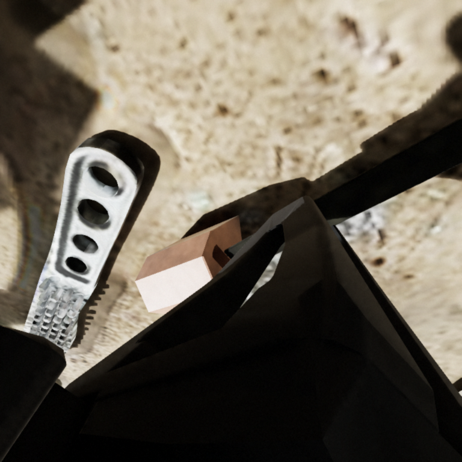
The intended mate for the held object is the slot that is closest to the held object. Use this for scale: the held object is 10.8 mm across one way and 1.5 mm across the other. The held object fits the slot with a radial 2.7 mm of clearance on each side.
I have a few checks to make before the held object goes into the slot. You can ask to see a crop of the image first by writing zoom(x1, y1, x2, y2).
zoom(170, 210, 270, 310)
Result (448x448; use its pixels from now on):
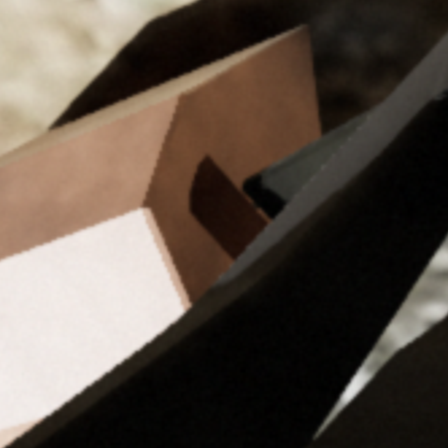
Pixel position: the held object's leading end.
[283, 228]
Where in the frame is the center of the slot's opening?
[249, 239]
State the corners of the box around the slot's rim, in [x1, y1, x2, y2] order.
[184, 149, 308, 328]
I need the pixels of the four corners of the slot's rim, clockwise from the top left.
[203, 149], [308, 269], [295, 328], [184, 206]
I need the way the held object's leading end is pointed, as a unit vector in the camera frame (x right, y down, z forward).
[-0.70, 0.42, 0.58]
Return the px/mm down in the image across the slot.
11.8
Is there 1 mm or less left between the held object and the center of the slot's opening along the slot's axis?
No
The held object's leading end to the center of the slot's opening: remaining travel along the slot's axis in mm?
5 mm
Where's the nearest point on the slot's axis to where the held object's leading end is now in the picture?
[295, 223]
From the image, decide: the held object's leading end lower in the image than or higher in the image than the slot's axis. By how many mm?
0 mm
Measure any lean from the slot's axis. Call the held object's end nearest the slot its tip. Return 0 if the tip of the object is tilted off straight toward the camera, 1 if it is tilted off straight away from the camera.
1
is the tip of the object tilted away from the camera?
yes
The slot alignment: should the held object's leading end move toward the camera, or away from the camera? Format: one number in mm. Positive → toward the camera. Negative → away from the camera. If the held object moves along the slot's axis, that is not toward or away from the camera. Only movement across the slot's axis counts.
-2
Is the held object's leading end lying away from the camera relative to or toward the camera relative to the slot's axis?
Toward
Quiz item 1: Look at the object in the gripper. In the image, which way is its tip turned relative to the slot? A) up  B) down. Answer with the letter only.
B
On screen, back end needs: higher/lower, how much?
Lower, 7°
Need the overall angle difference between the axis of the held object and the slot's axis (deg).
10 deg
